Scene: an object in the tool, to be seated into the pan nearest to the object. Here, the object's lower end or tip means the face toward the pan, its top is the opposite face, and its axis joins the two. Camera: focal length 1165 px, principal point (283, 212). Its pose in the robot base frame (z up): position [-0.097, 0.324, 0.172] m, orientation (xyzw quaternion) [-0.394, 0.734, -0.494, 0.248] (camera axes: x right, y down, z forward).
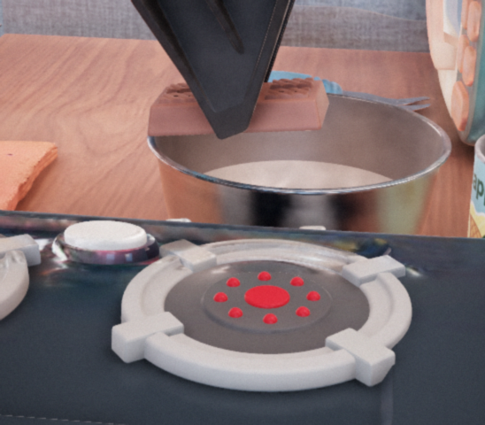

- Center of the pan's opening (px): (299, 134)
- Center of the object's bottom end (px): (240, 119)
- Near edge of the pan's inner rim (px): (302, 188)
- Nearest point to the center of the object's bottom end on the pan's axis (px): (299, 120)
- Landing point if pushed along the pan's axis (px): (240, 133)

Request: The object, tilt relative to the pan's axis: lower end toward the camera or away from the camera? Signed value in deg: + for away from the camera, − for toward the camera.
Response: -1

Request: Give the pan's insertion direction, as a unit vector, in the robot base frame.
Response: [0.00, 0.00, -1.00]

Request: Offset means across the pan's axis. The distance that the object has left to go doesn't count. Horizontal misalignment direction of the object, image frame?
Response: left

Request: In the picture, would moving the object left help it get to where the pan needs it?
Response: No

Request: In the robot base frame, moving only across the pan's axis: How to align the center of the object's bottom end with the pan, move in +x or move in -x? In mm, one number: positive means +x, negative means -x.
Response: -13

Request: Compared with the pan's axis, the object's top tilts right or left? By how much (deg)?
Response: Left, 6 degrees

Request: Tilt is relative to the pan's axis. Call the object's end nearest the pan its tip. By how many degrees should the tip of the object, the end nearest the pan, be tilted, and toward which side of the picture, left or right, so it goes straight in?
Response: 6° to the left

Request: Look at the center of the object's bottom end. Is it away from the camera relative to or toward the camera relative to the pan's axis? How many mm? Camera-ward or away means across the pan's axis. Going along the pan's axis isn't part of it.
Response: 0 mm

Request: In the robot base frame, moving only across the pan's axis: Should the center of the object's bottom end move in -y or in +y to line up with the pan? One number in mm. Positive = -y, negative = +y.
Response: 19

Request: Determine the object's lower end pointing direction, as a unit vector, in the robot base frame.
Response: [-0.08, -0.07, -0.99]
